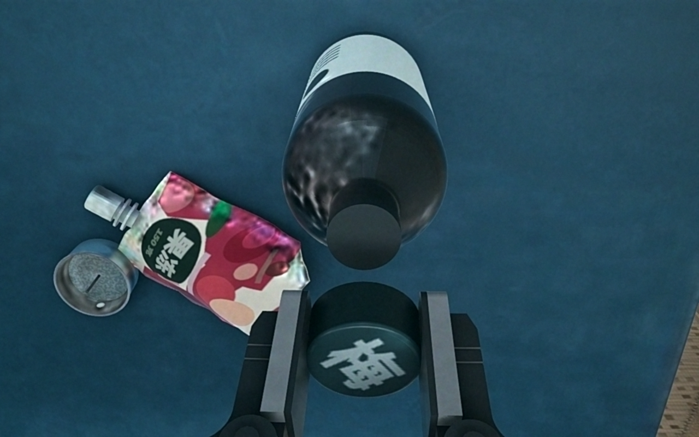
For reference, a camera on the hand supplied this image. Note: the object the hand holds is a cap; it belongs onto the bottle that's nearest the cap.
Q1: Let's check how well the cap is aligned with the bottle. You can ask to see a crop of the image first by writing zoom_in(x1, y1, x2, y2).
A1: zoom_in(230, 140, 500, 410)
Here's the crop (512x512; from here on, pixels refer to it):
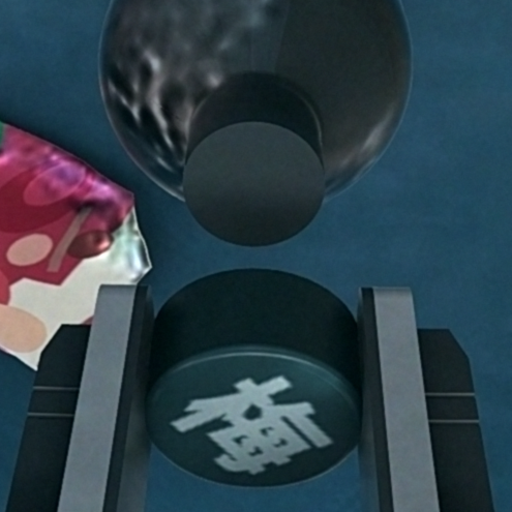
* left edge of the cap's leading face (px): (151, 338)
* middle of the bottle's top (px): (254, 186)
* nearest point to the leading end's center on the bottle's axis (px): (251, 306)
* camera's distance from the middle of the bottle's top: 19.0 cm
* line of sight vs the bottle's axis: 29°
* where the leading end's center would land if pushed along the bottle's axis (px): (256, 216)
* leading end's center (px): (255, 341)
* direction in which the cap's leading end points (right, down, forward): [0.04, -0.63, 0.78]
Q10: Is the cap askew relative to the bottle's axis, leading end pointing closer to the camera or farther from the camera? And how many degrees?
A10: closer, 12°
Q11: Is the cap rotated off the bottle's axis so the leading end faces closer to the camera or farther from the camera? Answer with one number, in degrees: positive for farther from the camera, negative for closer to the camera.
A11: -12
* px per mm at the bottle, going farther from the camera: 5.2
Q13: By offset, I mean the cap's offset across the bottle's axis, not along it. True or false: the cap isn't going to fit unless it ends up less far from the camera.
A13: True
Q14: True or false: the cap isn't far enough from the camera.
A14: False
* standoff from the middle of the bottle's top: 35.0 mm
